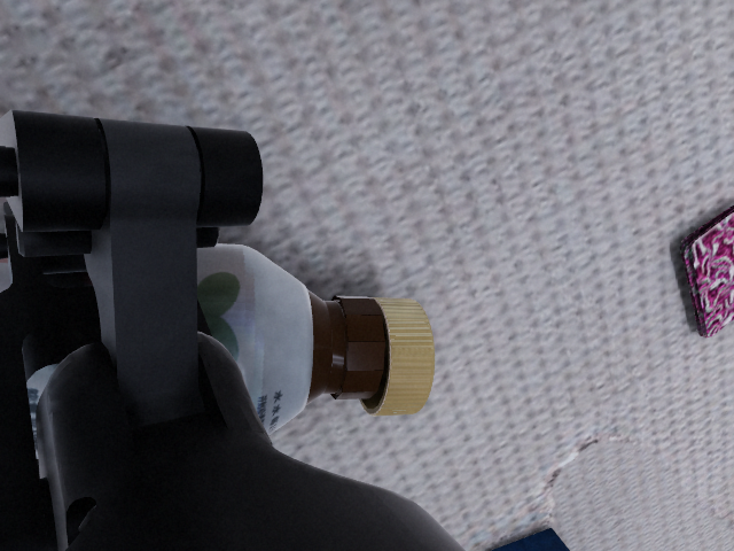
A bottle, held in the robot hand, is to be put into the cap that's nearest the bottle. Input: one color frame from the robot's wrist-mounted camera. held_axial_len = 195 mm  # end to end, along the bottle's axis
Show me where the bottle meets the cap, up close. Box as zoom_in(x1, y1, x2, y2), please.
zoom_in(150, 240, 400, 490)
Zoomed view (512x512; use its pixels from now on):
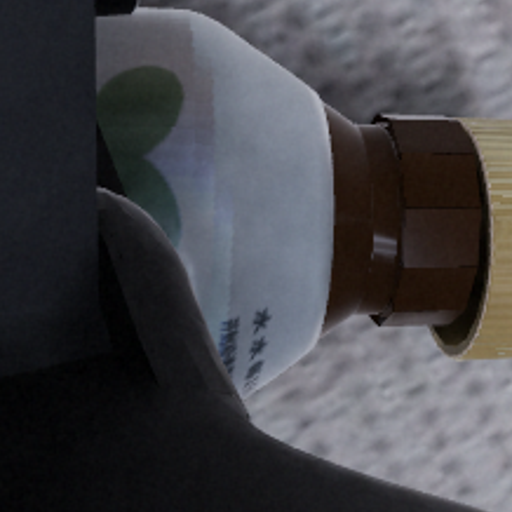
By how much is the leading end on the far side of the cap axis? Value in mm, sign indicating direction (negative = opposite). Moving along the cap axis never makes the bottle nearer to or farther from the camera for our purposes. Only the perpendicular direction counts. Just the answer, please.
-2.0
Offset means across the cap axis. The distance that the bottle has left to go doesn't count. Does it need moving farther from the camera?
Yes.
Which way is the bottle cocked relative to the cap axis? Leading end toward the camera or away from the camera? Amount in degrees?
toward, 0.6 degrees
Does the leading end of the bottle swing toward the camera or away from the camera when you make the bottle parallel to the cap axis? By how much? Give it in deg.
away, 0.6 degrees
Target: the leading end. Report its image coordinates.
(446, 218)
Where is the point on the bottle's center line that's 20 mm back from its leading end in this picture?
(321, 218)
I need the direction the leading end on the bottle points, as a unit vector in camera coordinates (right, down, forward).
[0.95, 0.04, 0.30]
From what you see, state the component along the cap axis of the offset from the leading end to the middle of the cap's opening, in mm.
1.1 mm
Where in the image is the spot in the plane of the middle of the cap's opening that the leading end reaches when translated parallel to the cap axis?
(452, 218)
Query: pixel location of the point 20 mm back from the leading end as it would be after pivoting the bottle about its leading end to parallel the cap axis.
(321, 218)
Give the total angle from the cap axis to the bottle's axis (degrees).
0.6 degrees
